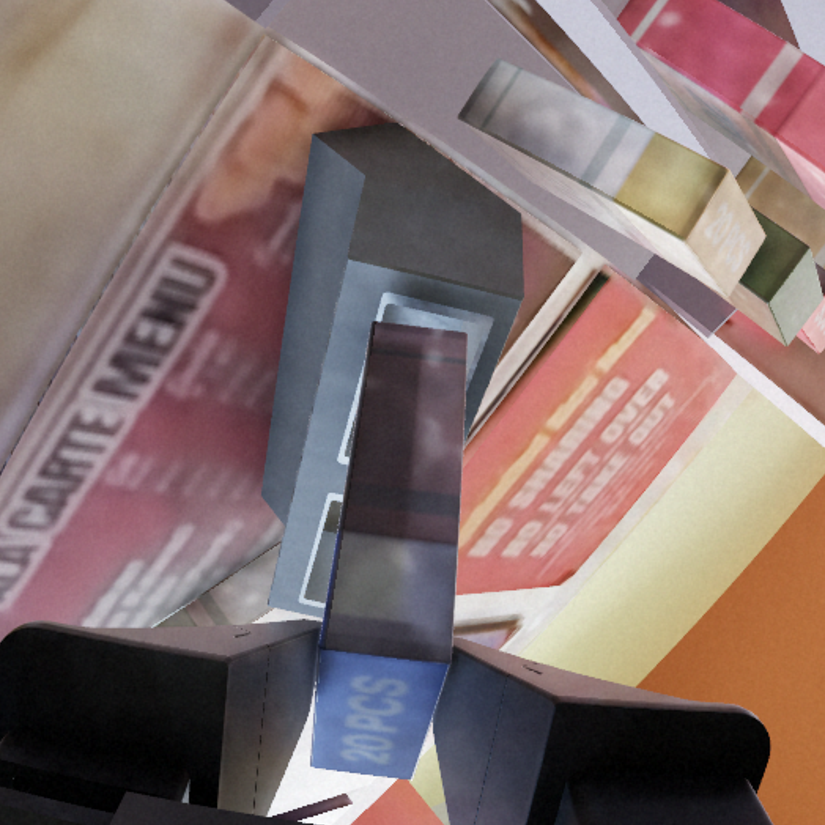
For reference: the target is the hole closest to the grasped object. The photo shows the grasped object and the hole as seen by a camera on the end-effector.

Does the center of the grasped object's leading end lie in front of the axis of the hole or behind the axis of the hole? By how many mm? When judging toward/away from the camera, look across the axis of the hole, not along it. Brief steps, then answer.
Leading end at (407, 409), hole at (409, 396)
Gap along the axis ≈ 8.0 mm
Pushed straight in, it lands at (410, 387)
Its miss has a component of 9.3 px toward the viewer
Scale that way ≈ 2.83 px/mm
Offset = 9.3 / 2.83 = 3.3 mm
Answer: In front, 3.3 mm

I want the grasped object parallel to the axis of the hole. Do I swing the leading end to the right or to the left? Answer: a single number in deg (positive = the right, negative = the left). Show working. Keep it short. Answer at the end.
Leading end at (407, 409)
50 mm back along its center line: (389, 575)
If it were straight, that would be at (386, 574)
The difference has a component of 3.1 px to the right
At about 4.73 px/mm, that's 3.1 / 4.73 = 0.7 mm
Its back end leans asin(0.7 / 50) = 1° that way, so its leading end points to the left
Answer: 1

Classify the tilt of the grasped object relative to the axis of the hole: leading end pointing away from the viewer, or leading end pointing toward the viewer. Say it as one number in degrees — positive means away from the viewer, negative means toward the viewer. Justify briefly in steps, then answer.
If it were straight, the grasped object would be seen about 45° from end-on
It's seen about 45° from end-on
Its back end leans 45 - 45 = 0°
Answer: 0

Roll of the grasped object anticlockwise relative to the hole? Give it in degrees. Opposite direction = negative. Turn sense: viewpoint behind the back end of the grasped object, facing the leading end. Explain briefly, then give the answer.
Across its leading end, its midline runs from (362, 403) to (452, 414)
Matched to the hole, that would run from (363, 399) to (451, 418)
So it's rolled about 7° anticlockwise
Answer: 7

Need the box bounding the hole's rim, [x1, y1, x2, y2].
[343, 302, 486, 475]

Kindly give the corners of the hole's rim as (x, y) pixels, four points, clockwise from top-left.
(386, 302), (486, 325), (428, 475), (343, 456)

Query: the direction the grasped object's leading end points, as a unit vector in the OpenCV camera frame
[0.13, -0.67, 0.73]
